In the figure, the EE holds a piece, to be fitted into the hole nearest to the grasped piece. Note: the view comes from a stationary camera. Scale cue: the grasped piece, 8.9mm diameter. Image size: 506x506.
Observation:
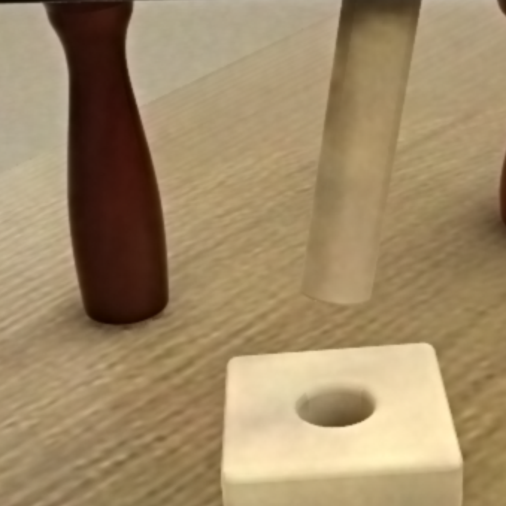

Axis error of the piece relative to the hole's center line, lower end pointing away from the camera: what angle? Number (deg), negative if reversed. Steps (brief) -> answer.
If it were straight, the piece would be seen about 63° from end-on
It's seen about 73° from end-on
Its rear end leans 73 - 63 = 10° away from the camera, so its lower end points toward the camera
Answer: -10
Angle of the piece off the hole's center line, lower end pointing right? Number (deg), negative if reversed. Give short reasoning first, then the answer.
Lower end at [334, 295]
30 mm back along its center line: [374, 46]
If it were straight, that would be at [327, 56]
The difference has a component of 48.3 px right
At about 8.92 px/mm, that's 48.3 / 8.92 = 5.4 mm
Its rear end leans asin(5.4 / 30) = 10° that way, so its lower end points left
Answer: -10
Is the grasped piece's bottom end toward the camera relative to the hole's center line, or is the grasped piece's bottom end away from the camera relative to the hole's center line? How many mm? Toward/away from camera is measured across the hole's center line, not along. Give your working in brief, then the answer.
Lower end at [334, 295], hole at [335, 402]
Gap along the axis ≈ 13.5 mm
Pushed straight in, it lands at [337, 386]
Its miss has a component of 16.1 px away from the camera
Scale that way ≈ 3.96 px/mm
Offset = 16.1 / 3.96 = 4.1 mm
Answer: Away, 4.1 mm
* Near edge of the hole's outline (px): [336, 424]
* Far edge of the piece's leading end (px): [333, 284]
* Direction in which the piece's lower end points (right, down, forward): [-0.07, 0.89, 0.46]
